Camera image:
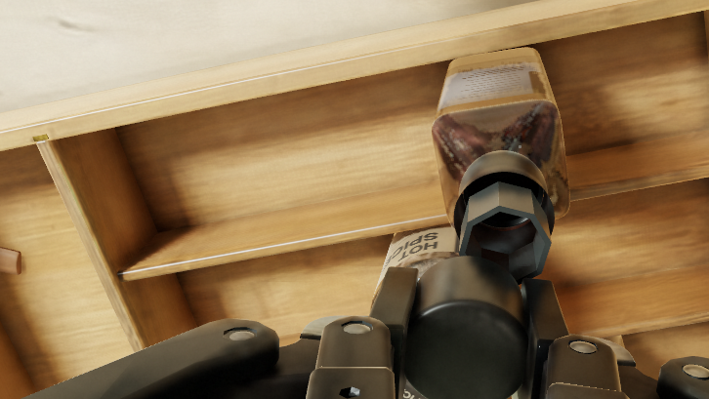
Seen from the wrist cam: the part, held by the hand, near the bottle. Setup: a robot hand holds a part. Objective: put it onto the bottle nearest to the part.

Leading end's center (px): (467, 306)
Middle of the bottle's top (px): (505, 248)
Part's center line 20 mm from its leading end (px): (465, 357)
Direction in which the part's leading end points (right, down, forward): [0.00, -0.38, 0.93]
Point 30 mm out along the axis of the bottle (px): (507, 316)
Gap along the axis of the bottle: 7.3 mm
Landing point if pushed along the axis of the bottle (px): (468, 290)
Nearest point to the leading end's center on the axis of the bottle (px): (505, 262)
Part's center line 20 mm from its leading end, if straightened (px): (464, 356)

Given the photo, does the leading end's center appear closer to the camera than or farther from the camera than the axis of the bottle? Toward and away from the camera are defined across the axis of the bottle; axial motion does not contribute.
Farther

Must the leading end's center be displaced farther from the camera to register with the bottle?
No
